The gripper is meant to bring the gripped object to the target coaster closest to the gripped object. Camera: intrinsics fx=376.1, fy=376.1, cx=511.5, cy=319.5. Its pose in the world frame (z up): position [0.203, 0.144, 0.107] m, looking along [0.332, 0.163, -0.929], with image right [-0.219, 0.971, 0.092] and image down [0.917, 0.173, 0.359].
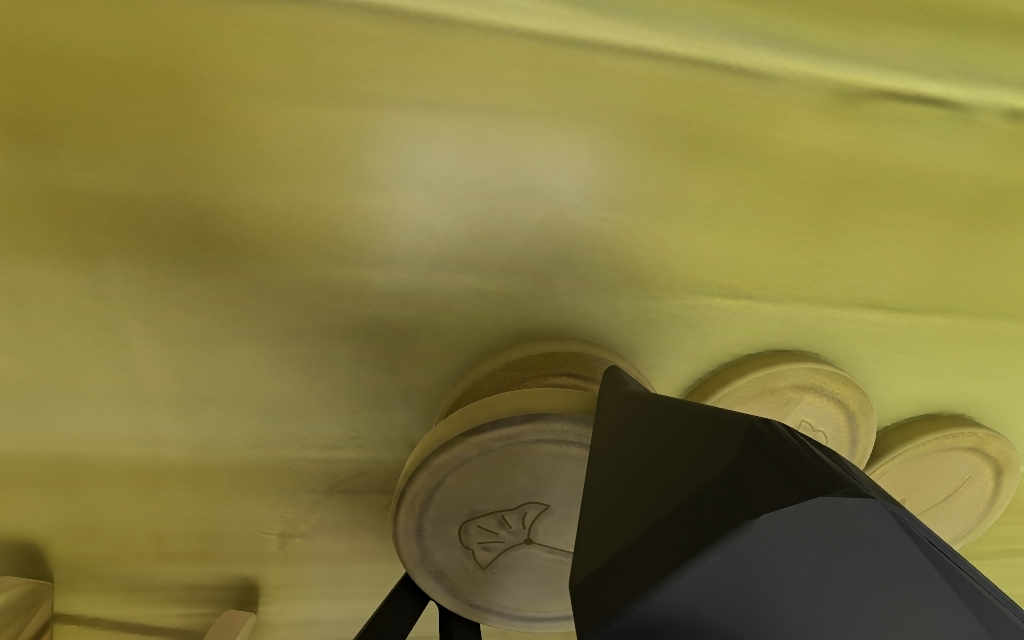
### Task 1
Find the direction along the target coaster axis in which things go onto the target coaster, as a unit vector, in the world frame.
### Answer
[0.00, 0.00, -1.00]

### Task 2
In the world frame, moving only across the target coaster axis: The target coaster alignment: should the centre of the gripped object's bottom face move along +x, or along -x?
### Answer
-x

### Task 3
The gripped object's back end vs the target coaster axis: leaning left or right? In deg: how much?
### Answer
Left, 6°

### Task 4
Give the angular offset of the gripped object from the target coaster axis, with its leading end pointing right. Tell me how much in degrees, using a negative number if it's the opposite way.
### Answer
+6

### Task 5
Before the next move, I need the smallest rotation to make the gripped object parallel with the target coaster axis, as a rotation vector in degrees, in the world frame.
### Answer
[-6, -2, 0]

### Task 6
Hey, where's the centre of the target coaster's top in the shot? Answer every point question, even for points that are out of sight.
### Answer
(552,456)

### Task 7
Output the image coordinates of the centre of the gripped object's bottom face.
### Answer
(542,508)

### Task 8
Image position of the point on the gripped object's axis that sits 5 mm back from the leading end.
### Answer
(543,524)

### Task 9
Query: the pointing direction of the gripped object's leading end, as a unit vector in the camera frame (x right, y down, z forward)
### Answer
[0.01, -0.37, 0.93]

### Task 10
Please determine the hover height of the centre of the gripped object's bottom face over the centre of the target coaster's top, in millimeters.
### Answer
20.0 mm

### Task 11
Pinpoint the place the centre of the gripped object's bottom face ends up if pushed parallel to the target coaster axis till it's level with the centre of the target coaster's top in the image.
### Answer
(532,458)
